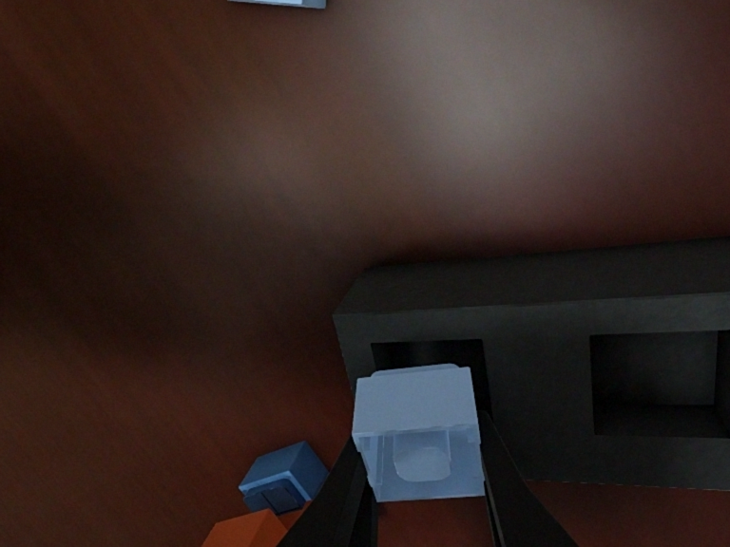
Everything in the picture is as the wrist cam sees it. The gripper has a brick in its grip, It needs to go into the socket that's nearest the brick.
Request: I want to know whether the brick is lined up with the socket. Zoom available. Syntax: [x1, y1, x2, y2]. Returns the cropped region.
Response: [290, 307, 530, 547]
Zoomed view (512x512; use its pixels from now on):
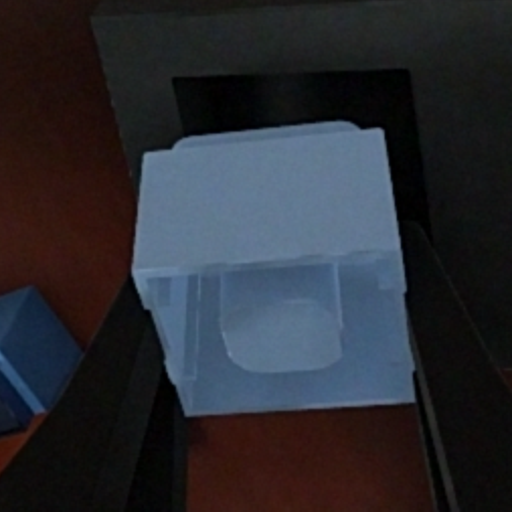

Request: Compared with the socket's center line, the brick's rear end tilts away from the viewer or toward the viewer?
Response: Away

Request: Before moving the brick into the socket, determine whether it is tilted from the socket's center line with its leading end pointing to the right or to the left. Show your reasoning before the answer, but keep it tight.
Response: Leading end at [277, 190]
20 mm back along its center line: [281, 312]
If it were straight, that would be at [249, 288]
The difference has a component of 37.3 px to the right
At about 8.0 px/mm, that's 37.3 / 8.0 = 4.7 mm
Its rear end leans asin(4.7 / 20) = 14° that way, so its leading end points to the left
=> Left

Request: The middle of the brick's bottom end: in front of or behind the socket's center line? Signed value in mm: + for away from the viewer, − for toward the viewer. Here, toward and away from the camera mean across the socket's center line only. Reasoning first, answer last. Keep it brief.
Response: Leading end at [277, 190], socket at [304, 173]
Gap along the axis ≈ 4.6 mm
Pushed straight in, it lands at [282, 171]
Its miss has a component of 4.7 px away from the viewer
Scale that way ≈ 5.49 px/mm
Offset = 4.7 / 5.49 = 0.9 mm
=> +0.9

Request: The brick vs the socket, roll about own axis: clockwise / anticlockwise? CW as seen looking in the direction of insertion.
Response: Clockwise

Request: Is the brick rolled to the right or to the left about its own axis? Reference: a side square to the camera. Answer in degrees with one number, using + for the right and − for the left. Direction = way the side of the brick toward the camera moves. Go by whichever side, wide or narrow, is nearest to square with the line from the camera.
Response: -7

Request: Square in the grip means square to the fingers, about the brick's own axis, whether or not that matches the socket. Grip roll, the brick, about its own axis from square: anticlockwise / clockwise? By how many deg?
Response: 1° anticlockwise

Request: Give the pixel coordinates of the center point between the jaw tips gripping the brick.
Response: [284, 258]

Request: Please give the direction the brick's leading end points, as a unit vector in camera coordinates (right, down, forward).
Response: [0.06, -0.58, 0.81]

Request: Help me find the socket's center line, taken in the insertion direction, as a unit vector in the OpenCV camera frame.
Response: [0.27, -0.40, 0.87]

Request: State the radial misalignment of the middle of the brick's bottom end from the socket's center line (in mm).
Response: 3.2
